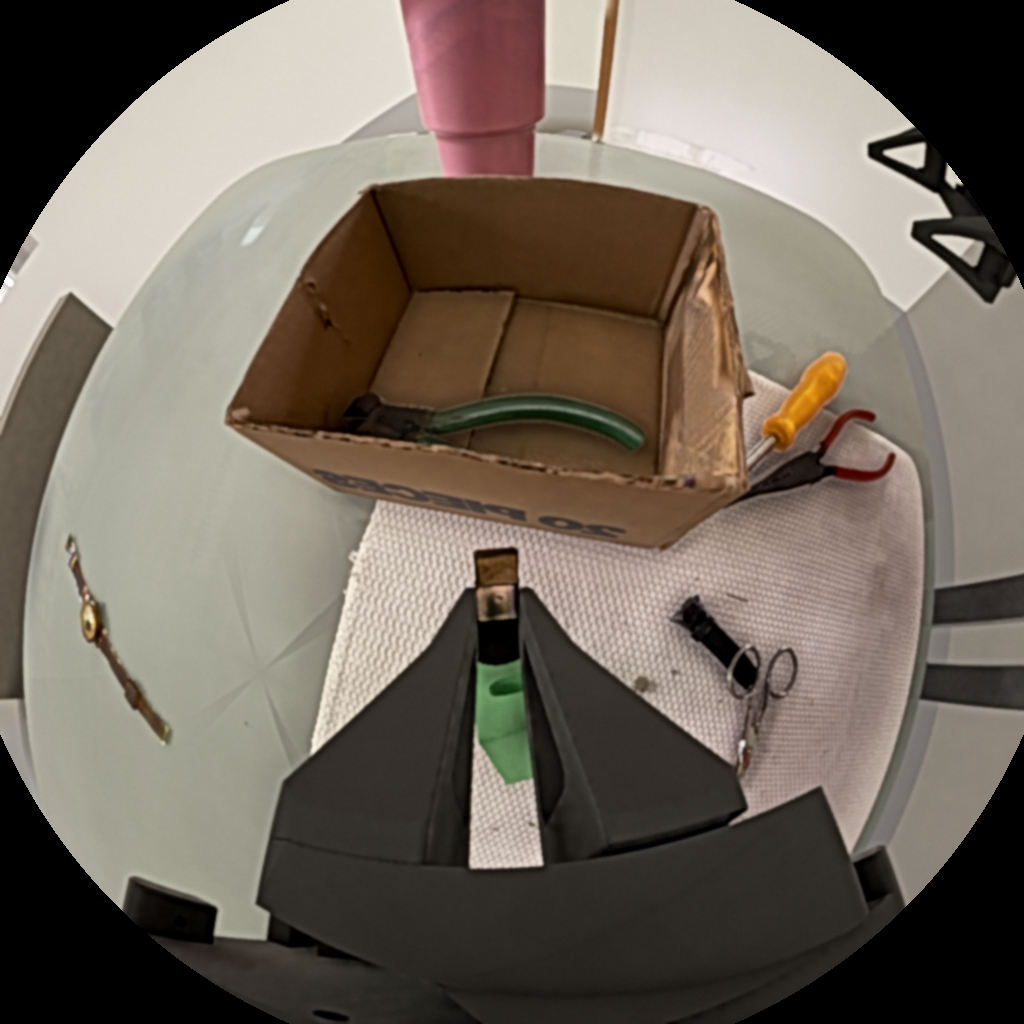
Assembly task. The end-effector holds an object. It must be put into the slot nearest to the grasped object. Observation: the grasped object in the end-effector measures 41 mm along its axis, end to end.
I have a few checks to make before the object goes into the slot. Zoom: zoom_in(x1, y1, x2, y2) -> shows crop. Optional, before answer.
zoom_in(390, 530, 600, 740)
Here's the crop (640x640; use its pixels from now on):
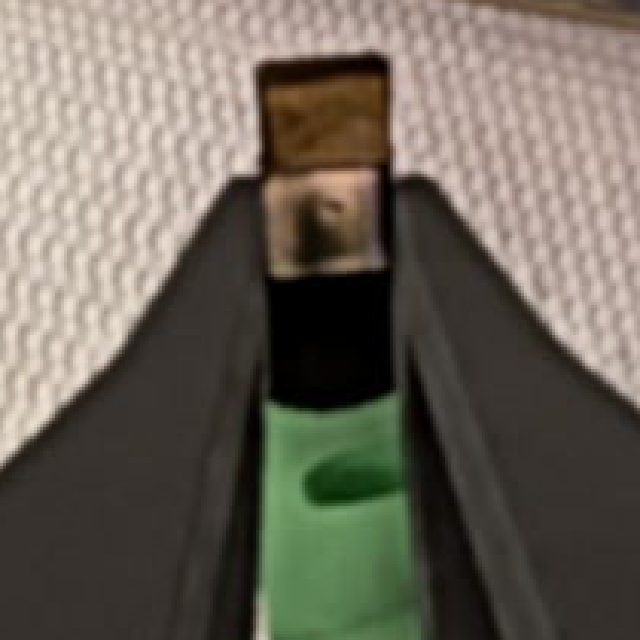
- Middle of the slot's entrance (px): (407, 461)
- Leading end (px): (335, 402)
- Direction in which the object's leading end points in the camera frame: [0.01, 0.92, 0.39]
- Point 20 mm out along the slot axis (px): (353, 323)
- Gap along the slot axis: 6 mm
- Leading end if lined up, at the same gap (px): (392, 423)
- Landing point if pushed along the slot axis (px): (351, 440)
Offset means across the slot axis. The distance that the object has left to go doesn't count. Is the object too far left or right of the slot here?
left
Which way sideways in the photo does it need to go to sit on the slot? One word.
right
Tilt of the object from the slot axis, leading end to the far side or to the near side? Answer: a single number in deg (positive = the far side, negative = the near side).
4.8
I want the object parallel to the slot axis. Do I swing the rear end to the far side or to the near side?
Far side
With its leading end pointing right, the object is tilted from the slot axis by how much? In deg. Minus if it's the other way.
-14.2
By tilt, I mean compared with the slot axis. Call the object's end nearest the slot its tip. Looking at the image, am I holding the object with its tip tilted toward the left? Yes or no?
Yes
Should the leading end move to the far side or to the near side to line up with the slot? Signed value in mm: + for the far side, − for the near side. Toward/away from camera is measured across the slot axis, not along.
-6
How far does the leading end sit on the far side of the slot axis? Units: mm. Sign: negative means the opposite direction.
6
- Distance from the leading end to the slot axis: 8 mm
